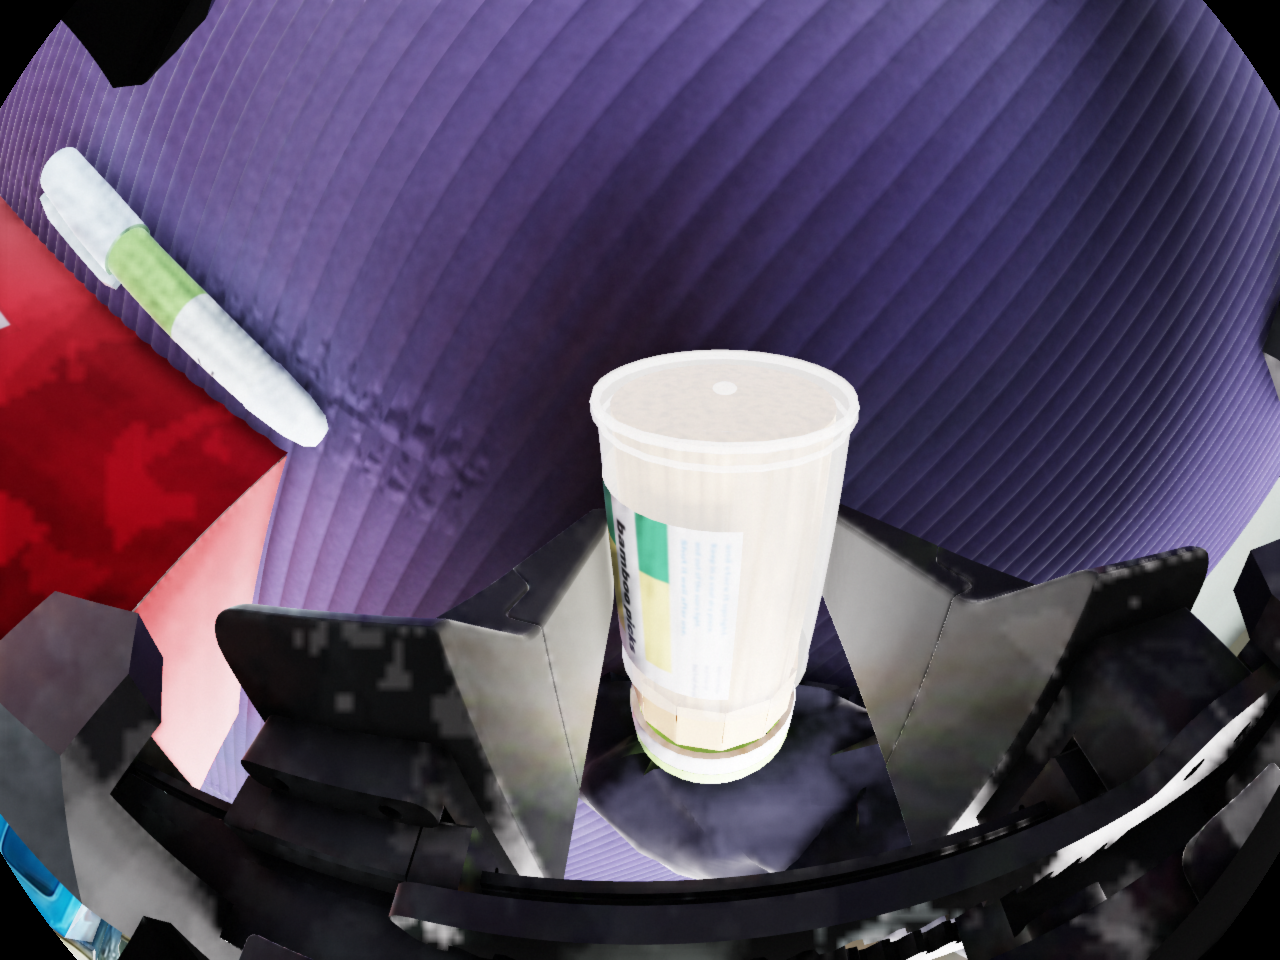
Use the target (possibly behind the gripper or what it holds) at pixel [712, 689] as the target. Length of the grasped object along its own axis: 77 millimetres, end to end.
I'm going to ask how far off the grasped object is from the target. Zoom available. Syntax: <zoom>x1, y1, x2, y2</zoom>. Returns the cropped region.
<zoom>390, 280, 1020, 910</zoom>
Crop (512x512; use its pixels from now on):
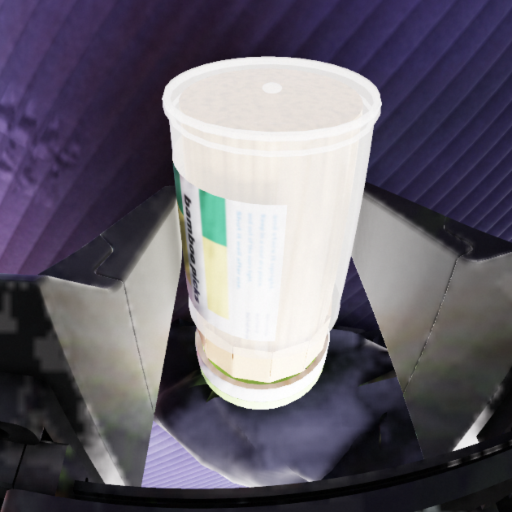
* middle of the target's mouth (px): (262, 332)
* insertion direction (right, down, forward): [0.09, 0.86, 0.50]
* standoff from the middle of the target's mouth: 9.4 mm
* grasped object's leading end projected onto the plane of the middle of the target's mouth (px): (262, 345)
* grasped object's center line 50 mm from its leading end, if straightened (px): (263, 196)

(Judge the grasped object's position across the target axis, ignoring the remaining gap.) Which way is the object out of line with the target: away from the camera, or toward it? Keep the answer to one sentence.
It is out of line toward the camera.

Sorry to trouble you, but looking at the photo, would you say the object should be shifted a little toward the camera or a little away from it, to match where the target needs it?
away

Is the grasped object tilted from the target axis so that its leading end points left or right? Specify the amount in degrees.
left, 1.8°

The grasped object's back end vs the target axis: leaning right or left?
right
